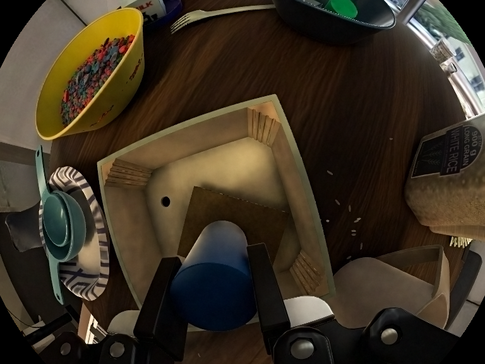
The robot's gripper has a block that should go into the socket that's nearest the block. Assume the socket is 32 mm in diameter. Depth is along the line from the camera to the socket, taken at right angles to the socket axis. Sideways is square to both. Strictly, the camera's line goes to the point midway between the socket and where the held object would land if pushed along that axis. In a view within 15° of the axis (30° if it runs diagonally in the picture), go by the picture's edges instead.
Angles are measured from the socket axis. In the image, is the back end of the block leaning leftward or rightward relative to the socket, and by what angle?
Rightward, 7°
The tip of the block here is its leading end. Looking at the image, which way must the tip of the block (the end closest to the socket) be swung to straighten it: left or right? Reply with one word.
right
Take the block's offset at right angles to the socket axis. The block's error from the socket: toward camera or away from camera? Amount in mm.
Toward camera, 6.0 mm.
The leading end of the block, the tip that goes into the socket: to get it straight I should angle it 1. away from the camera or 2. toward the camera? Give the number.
1
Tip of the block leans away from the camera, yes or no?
No
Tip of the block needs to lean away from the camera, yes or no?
Yes
